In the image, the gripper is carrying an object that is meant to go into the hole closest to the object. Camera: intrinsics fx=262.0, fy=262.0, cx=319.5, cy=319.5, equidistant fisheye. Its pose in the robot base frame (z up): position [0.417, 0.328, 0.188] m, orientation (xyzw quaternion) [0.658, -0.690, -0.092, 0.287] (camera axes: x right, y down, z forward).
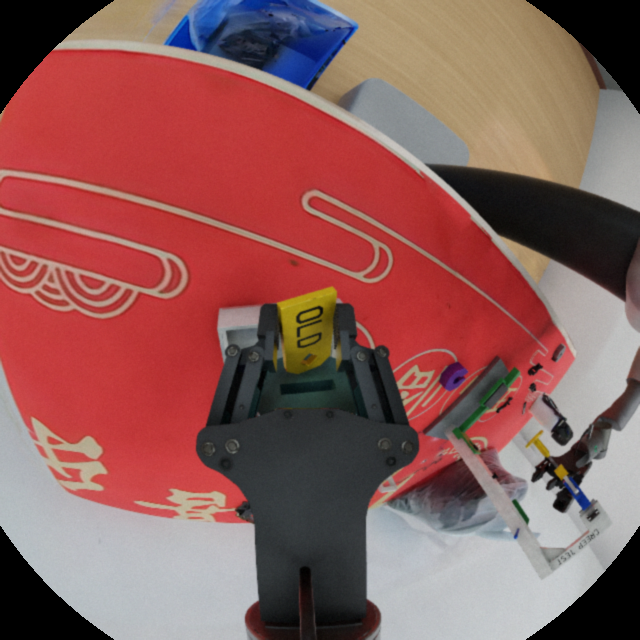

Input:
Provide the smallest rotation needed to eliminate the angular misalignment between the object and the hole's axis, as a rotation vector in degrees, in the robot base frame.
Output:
[0, 14, -3]

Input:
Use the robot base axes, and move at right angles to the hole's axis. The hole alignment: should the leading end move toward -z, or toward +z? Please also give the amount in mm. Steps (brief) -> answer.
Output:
Move to the right ≈ 0.1 mm, along [0.00, -0.97, 0.24]
Move away from the viewer ≈ -13.9 mm, along [0.00, -0.24, -0.97]
z: 0.1 × 0.24 + -13.9 × -0.97 = 13.5 mm
So: 13.5 mm +z

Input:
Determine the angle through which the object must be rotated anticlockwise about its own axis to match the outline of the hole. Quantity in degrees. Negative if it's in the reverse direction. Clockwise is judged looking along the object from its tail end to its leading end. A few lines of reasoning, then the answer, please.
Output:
Across its leading end, its midline runs from (294, 372) to (320, 361)
Matched to the hole, that would run from (292, 368) to (322, 365)
So it's rolled about 17° anticlockwise
So: -17

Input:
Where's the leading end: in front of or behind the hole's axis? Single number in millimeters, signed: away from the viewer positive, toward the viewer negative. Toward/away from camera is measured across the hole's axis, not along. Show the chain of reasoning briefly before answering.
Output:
Leading end at (307, 367), hole at (307, 387)
Gap along the axis ≈ 4.3 mm
Pushed straight in, it lands at (307, 371)
Its miss has a component of 15.1 px away from the viewer
Scale that way ≈ 1.09 px/mm
Offset = 15.1 / 1.09 = 13.9 mm
So: 13.9

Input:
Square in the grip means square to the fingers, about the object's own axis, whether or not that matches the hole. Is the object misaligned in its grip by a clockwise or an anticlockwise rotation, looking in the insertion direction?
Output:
Anticlockwise

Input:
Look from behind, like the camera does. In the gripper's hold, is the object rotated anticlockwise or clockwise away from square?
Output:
It's rotated anticlockwise by 25 degrees.

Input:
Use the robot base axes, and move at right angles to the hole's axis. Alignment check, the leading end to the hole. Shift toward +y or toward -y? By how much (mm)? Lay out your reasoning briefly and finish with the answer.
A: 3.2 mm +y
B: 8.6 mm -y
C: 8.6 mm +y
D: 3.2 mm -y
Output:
Move to the right ≈ 0.1 mm, along [0.00, -0.97, 0.24]
Move away from the viewer ≈ -13.9 mm, along [0.00, -0.24, -0.97]
y: 0.1 × -0.97 + -13.9 × -0.24 = 3.2 mm
So: A

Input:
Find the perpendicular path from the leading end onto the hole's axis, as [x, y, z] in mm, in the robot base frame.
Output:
[0.0, 3.2, 13.5]

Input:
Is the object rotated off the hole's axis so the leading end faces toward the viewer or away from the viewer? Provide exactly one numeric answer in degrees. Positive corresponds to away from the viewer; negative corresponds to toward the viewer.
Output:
14

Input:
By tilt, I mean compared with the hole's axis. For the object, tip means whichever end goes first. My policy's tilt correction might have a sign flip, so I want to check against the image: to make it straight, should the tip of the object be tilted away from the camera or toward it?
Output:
The tip should be tilted toward the camera.
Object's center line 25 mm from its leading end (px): (307, 342)
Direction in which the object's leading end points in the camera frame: [-0.04, 0.70, 0.71]
